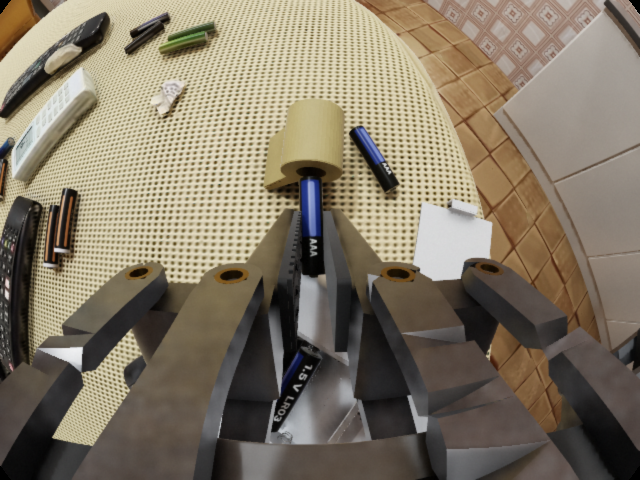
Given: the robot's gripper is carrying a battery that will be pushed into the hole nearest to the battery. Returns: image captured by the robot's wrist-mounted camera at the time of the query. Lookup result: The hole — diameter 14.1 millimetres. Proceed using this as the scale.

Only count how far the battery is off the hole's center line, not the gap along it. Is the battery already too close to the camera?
Yes

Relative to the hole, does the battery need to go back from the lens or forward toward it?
Back from the lens, 2.4 mm.

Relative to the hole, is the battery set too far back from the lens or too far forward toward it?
Too far forward toward the lens, 2.4 mm.

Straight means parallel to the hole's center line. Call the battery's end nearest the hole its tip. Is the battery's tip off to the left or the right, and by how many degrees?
The left, 6°
